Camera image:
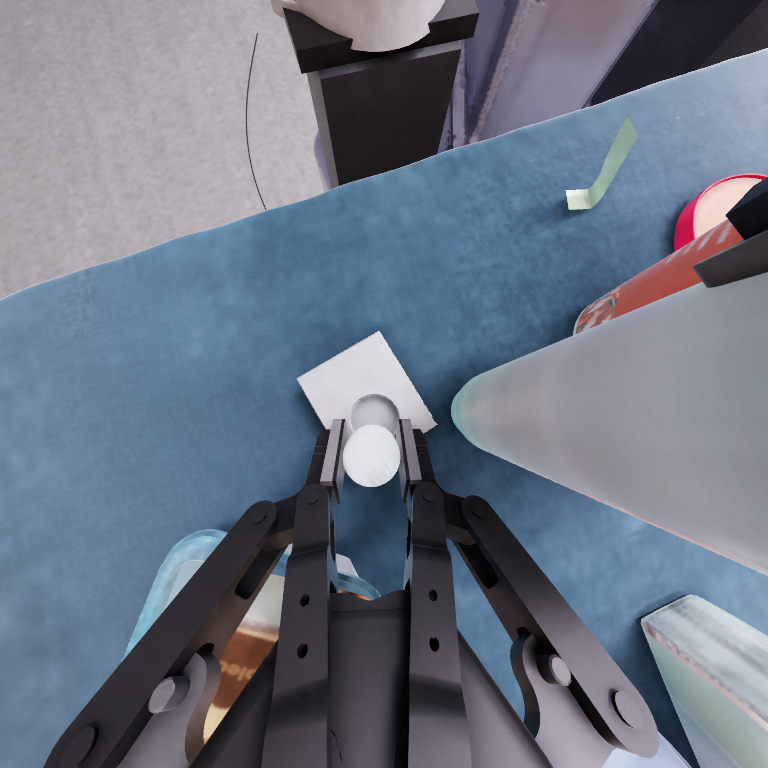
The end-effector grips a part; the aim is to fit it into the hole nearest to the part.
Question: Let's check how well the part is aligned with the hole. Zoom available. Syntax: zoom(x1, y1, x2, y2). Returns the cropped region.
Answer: zoom(310, 360, 480, 530)
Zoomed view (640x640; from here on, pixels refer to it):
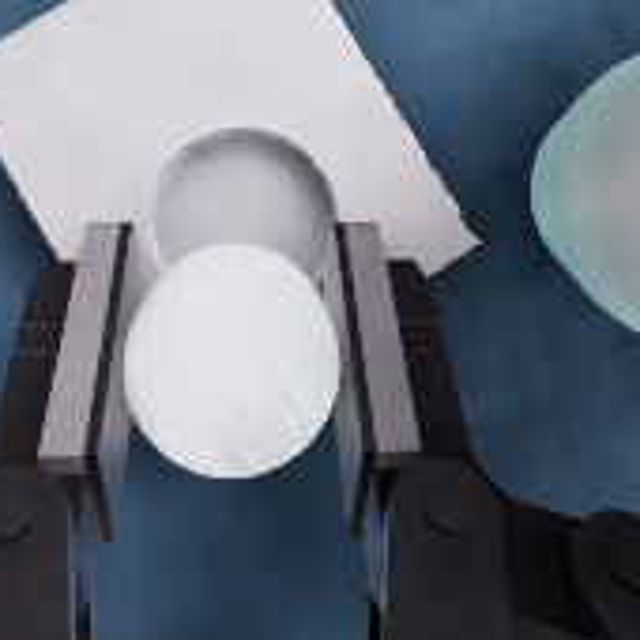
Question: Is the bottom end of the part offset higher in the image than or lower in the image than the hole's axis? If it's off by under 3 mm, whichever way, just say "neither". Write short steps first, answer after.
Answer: Leading end at (233, 342), hole at (242, 223)
Gap along the axis ≈ 14.0 mm
Pushed straight in, it lands at (235, 326)
Its miss has a component of 103.4 px toward the bottom of the picture
Scale that way ≈ 5.85 px/mm
Offset = 103.4 / 5.85 = 17.7 mm
Answer: lower
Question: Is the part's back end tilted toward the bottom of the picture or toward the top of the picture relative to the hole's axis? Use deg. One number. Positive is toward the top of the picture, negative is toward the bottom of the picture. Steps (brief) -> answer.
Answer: Leading end at (233, 342)
10 mm back along its center line: (232, 356)
If it were straight, that would be at (231, 356)
The difference has a component of 0.2 px toward the bottom of the picture
At about 7.11 px/mm, that's 0.2 / 7.11 = 0.0 mm
Its back end leans asin(0.0 / 10) = 0° that way
Answer: 0
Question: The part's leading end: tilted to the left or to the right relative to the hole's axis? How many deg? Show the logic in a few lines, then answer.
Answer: Leading end at (233, 342)
10 mm back along its center line: (232, 356)
If it were straight, that would be at (231, 356)
The difference has a component of 1.2 px to the right
At about 6.93 px/mm, that's 1.2 / 6.93 = 0.2 mm
Its back end leans asin(0.2 / 10) = 1° that way, so its leading end points to the left
Answer: 1° left
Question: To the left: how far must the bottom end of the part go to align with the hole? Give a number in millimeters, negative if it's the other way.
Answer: -1.2
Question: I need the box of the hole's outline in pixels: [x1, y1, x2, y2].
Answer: [146, 127, 337, 320]
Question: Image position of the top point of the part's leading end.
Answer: (233, 243)
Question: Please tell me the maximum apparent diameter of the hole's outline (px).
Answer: 194
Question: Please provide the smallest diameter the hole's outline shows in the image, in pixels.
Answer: 190
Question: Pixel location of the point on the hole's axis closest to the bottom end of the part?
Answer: (241, 228)
